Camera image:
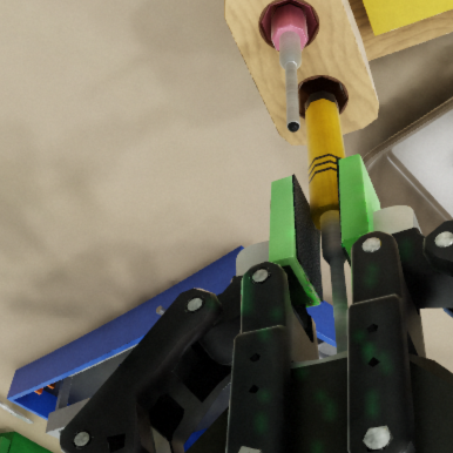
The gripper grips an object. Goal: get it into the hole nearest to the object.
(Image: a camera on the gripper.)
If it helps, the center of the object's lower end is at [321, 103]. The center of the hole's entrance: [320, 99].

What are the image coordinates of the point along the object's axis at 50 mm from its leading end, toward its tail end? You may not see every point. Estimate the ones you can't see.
[328, 173]

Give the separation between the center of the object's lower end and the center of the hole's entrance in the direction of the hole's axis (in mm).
3 mm

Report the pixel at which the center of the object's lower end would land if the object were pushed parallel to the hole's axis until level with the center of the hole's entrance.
[320, 100]

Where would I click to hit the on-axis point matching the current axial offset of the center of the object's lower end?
[320, 102]

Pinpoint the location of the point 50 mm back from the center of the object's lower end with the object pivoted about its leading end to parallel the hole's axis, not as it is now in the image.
[330, 181]

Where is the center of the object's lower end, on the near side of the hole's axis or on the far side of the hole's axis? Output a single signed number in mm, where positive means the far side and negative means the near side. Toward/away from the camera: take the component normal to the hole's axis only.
0

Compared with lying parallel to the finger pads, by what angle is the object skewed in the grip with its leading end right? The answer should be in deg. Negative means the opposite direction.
-1.3

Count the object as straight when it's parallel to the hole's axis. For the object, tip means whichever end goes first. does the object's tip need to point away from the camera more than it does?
no

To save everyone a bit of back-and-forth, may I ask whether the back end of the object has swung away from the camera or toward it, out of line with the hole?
Toward
